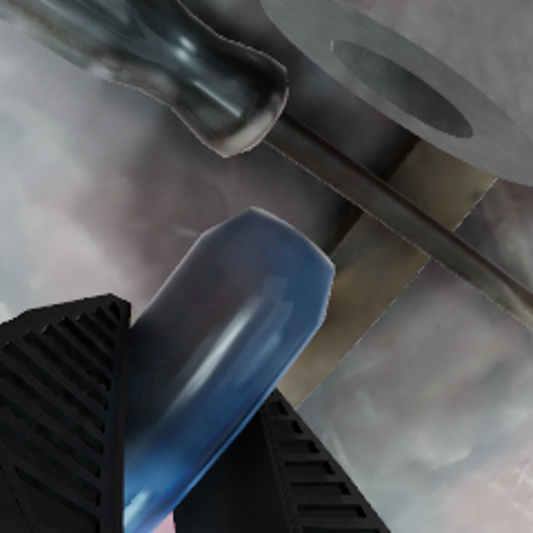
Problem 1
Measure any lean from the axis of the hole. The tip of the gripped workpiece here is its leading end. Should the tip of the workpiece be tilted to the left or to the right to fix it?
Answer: The tip should be tilted to the left.

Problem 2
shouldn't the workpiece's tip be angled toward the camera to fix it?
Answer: no

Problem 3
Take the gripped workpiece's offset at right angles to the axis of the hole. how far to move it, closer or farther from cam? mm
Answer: closer, 2.7 mm

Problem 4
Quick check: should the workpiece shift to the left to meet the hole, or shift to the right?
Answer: It should shift to the right.

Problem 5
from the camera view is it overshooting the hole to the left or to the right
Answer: to the left

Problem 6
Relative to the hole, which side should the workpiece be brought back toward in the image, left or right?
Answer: Right
